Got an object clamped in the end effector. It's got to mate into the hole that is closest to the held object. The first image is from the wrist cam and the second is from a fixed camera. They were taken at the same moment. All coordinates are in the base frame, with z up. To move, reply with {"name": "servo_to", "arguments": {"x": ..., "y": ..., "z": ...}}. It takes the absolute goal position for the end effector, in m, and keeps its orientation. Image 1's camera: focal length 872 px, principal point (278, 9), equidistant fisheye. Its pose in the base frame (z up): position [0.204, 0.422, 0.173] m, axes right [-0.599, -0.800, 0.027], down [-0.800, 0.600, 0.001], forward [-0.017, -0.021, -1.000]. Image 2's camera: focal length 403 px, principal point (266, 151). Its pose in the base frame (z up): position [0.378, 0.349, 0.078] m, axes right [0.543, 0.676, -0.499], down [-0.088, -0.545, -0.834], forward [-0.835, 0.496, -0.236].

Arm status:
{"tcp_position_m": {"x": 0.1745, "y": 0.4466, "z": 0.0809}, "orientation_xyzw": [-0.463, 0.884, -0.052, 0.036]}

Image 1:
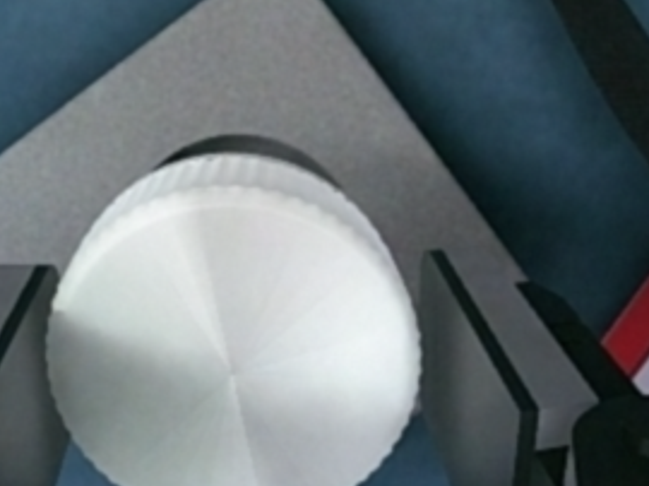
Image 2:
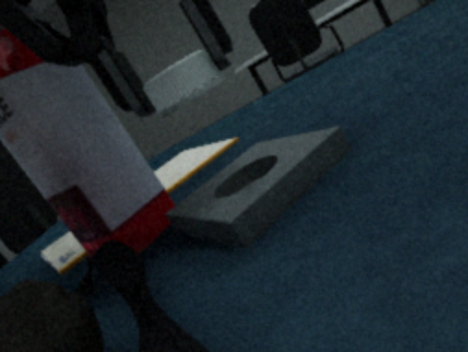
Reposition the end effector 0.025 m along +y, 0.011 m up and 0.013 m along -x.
{"name": "servo_to", "arguments": {"x": 0.1615, "y": 0.4716, "z": 0.0919}}
